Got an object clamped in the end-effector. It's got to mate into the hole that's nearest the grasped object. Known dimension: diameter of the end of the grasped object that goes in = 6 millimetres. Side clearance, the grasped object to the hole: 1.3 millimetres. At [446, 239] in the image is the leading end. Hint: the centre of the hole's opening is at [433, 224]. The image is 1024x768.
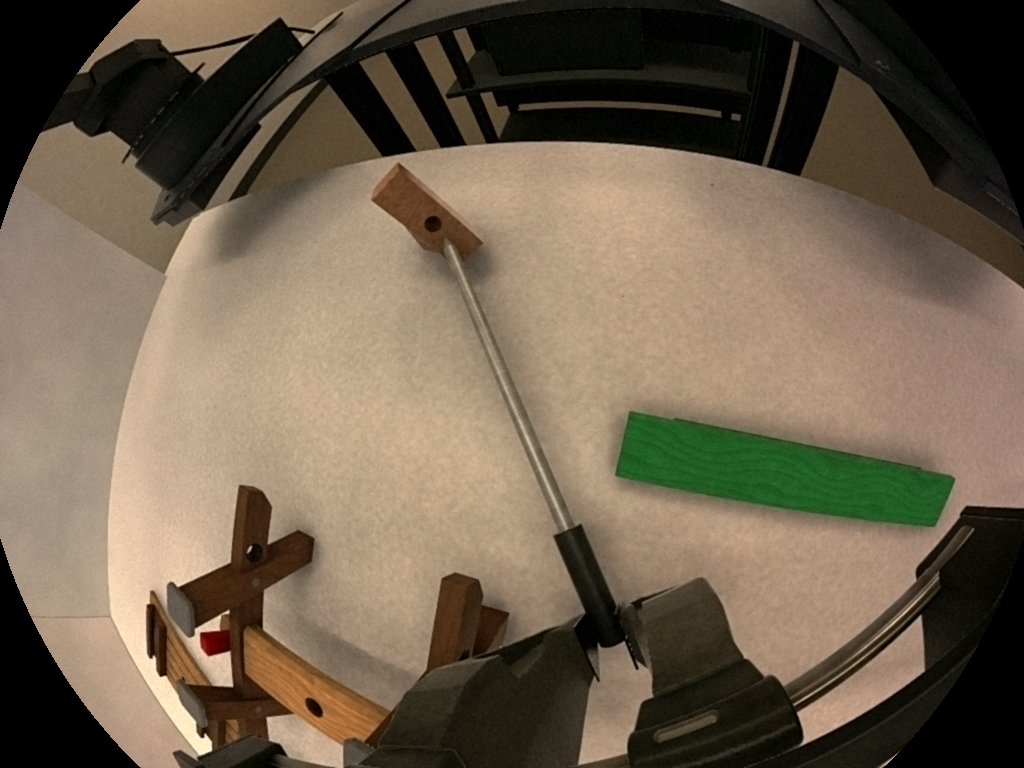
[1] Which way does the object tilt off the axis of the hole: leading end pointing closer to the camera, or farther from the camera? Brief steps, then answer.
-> If it were straight, the object would be seen about 21° from end-on
It's seen about 46° from end-on
Its back end leans 46 - 21 = 25° farther from the camera, so its leading end points closer to the camera
Answer: Closer

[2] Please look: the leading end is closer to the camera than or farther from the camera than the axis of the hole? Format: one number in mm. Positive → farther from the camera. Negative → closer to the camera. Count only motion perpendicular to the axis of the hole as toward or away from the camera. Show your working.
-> Leading end at [446, 239], hole at [433, 224]
Gap along the axis ≈ 2.3 mm
Pushed straight in, it lands at [445, 238]
Its miss has a component of 17.6 px farther from the camera
Scale that way ≈ 1.89 px/mm
Offset = 17.6 / 1.89 = 9.3 mm
Answer: 9.3

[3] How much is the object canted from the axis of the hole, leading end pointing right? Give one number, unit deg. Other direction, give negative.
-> -1
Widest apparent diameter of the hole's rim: 18 px
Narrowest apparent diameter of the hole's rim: 16 px
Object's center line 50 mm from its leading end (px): [479, 320]
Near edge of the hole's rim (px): [430, 216]
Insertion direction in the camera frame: [-0.28, -0.66, 0.70]
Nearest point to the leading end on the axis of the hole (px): [433, 225]
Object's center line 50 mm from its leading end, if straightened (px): [464, 284]
